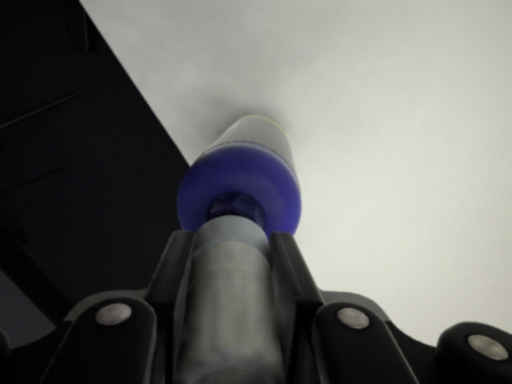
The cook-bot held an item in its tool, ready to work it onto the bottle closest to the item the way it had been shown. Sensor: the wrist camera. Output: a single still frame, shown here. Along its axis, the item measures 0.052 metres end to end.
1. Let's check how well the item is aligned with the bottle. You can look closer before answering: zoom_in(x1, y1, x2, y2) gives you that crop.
zoom_in(70, 120, 310, 360)
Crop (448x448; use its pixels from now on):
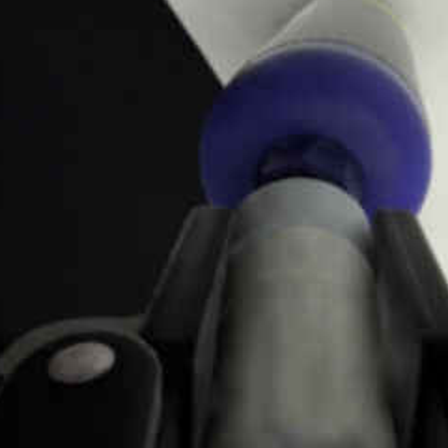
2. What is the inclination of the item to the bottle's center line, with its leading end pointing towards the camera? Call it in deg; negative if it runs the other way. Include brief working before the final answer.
If it were straight, the item would be seen about 31° from end-on
It's seen about 29° from end-on
Its rear end leans 31 - 29 = 2° towards the camera, so its leading end points away from the camera
Final answer: -2
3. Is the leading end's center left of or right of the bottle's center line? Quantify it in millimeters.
right, 1.3 mm
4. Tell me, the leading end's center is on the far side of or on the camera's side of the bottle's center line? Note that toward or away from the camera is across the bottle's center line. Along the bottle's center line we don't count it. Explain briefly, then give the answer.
Leading end at (299, 245), bottle at (300, 213)
Gap along the axis ≈ 4.5 mm
Pushed straight on, it lands at (302, 232)
Its miss has a component of 17.8 px away from the camera
Scale that way ≈ 5.09 px/mm
Offset = 17.8 / 5.09 = 3.5 mm
Final answer: far side
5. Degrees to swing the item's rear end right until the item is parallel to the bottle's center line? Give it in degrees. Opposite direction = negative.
-7
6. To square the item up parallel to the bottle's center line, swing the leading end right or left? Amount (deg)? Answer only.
right, 7°
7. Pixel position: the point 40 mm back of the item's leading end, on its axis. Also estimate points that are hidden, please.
(298, 430)
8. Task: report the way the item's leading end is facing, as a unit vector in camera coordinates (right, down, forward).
[-0.08, -0.31, 0.95]
